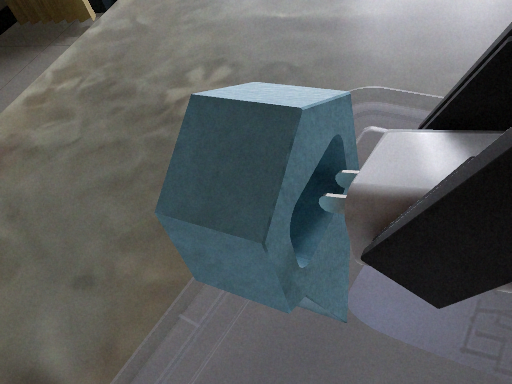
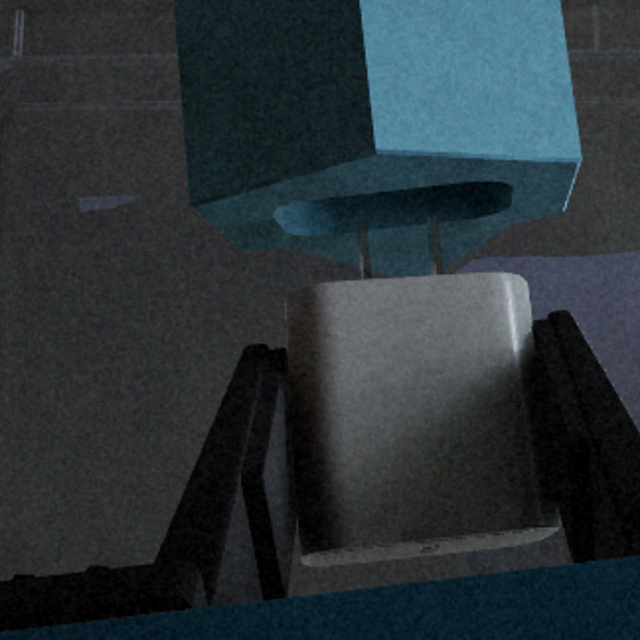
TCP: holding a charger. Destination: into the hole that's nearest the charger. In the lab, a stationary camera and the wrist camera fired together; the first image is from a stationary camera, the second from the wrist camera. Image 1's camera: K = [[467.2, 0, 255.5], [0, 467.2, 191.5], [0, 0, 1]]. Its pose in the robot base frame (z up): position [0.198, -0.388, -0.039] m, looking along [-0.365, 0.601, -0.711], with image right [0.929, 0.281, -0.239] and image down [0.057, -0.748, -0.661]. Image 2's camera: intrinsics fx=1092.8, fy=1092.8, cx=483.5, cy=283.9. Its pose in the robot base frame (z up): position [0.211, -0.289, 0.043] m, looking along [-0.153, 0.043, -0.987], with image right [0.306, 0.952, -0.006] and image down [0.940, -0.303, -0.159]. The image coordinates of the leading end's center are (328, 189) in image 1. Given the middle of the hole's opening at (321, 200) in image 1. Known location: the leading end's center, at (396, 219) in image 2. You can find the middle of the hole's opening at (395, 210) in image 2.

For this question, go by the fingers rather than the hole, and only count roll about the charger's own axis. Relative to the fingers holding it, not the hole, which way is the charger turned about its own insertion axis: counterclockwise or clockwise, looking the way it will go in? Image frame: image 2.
Clockwise
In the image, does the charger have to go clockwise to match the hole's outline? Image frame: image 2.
No.
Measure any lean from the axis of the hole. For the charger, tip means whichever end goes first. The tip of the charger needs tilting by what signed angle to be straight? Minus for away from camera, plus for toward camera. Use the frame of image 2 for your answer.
+9°
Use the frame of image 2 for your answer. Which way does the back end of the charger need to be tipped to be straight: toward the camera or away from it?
The back end needs to be tipped away from the camera.
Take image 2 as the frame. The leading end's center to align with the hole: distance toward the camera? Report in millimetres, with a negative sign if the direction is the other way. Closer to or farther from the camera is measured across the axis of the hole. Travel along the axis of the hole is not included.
-6
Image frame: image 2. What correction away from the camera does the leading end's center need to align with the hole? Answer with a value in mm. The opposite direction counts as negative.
6
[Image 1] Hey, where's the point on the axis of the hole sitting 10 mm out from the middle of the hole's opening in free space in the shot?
(350, 206)
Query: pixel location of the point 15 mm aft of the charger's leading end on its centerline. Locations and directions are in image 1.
(373, 194)
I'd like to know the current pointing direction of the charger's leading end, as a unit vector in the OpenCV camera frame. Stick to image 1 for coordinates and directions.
[-0.81, -0.09, 0.58]
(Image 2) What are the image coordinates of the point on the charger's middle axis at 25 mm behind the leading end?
(409, 352)
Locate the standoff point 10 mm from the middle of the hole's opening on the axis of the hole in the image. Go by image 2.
(401, 262)
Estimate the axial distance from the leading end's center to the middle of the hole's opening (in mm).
3
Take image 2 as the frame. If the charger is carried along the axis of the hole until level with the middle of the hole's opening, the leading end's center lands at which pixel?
(394, 203)
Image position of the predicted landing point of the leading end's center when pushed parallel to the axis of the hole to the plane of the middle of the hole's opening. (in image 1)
(319, 188)
